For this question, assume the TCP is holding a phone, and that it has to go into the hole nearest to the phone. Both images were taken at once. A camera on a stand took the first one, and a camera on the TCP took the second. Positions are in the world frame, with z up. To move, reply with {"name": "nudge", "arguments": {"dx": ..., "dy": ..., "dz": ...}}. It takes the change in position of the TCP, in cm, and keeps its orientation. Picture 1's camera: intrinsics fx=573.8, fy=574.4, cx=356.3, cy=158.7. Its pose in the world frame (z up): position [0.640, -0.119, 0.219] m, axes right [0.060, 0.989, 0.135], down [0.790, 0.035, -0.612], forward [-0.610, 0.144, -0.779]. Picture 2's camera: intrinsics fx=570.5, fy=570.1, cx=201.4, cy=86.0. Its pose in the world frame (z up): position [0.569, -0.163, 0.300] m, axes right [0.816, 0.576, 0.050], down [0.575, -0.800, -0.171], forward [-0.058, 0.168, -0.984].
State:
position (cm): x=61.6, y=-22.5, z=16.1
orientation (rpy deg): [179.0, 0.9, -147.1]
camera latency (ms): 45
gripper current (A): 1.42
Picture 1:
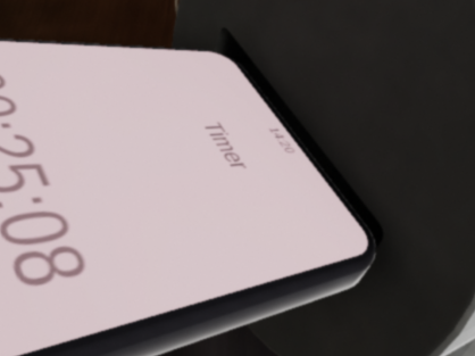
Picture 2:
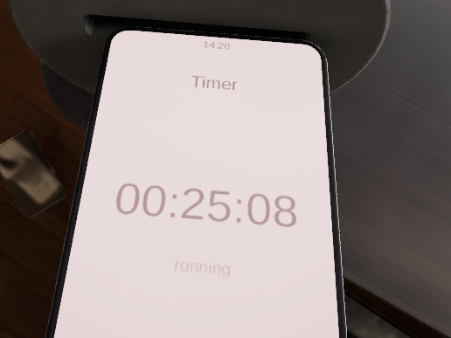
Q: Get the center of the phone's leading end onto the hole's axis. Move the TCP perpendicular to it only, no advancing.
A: {"name": "nudge", "arguments": {"dx": -0.6, "dy": -0.4, "dz": 0.0}}
